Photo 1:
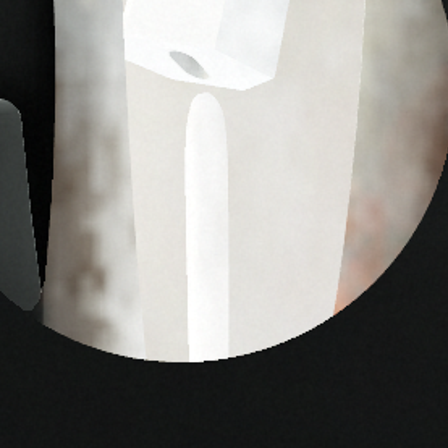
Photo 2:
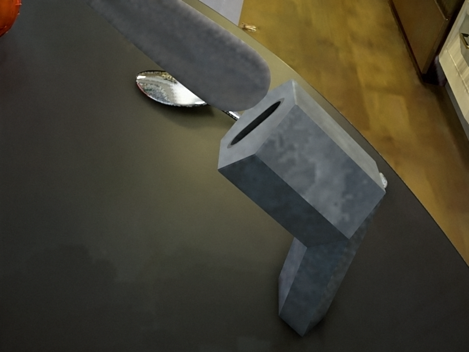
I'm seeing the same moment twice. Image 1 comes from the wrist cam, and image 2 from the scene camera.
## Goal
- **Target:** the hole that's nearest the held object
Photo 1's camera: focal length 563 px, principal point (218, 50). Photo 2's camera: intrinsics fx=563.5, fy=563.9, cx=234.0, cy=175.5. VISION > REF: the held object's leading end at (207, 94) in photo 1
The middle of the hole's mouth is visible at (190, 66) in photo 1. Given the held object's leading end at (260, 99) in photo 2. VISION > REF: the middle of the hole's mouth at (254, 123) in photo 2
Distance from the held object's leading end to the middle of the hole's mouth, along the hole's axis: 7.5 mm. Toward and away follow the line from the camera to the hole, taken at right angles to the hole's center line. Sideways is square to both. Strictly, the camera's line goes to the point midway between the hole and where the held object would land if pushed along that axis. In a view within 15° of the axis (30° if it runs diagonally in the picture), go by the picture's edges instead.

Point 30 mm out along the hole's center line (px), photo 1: (158, 203)
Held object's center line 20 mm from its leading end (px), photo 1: (208, 197)
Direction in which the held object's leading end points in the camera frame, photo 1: [-0.02, -0.96, 0.27]
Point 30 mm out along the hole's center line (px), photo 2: (185, 58)
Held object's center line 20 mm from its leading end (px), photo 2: (209, 62)
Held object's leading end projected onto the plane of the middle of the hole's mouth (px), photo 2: (278, 116)
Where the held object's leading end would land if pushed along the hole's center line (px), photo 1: (215, 58)
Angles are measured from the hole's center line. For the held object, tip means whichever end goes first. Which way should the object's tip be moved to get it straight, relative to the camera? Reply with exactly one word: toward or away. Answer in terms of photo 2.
toward
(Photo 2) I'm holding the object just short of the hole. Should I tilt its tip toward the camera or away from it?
Toward the camera.
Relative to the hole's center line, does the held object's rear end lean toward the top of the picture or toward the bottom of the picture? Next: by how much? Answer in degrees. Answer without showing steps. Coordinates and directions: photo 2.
7 degrees down
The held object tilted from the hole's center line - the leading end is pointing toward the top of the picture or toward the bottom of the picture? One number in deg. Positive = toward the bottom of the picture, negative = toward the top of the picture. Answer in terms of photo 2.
-7
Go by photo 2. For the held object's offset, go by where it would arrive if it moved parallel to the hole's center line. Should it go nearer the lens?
No
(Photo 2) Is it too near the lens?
Yes
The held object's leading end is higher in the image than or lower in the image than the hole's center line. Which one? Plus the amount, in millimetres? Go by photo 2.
6.4 mm higher
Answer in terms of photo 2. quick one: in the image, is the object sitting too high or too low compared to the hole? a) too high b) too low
a
